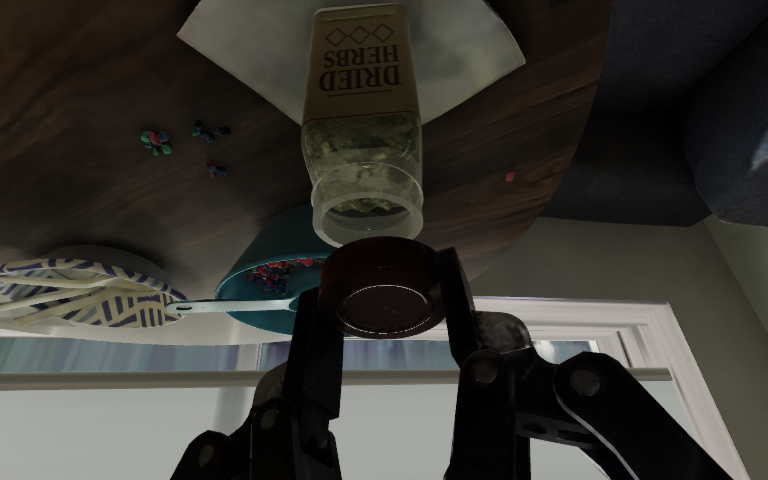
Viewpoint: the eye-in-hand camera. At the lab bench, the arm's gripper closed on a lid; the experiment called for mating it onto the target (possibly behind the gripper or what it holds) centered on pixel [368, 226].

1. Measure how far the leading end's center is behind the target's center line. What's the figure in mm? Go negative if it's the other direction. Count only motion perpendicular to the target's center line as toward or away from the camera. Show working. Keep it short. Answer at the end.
Leading end at (384, 278), target at (368, 226)
Gap along the axis ≈ 14.2 mm
Pushed straight on, it lands at (382, 243)
Its miss has a component of 18.2 px away from the viewer
Scale that way ≈ 1.47 px/mm
Offset = 18.2 / 1.47 = 12.4 mm
=> +12.4

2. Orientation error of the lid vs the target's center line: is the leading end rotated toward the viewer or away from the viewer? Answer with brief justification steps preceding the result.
If it were straight, the lid would be seen about 65° from end-on
It's seen about 53° from end-on
Its back end leans 65 - 53 = 12° toward the viewer, so its leading end points away from the viewer
=> away

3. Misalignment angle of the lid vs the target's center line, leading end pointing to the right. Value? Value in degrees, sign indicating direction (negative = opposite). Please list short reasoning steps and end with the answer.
Leading end at (384, 278)
10 mm back along its center line: (384, 303)
If it were straight, that would be at (385, 305)
The difference has a component of 0.3 px to the left
At about 2.98 px/mm, that's 0.3 / 2.98 = 0.1 mm
Its back end leans asin(0.1 / 10) = 1° that way, so its leading end points to the right
=> +1

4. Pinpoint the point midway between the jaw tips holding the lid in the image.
(384, 283)

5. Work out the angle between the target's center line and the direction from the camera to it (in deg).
57

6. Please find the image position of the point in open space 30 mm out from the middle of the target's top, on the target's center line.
(369, 309)
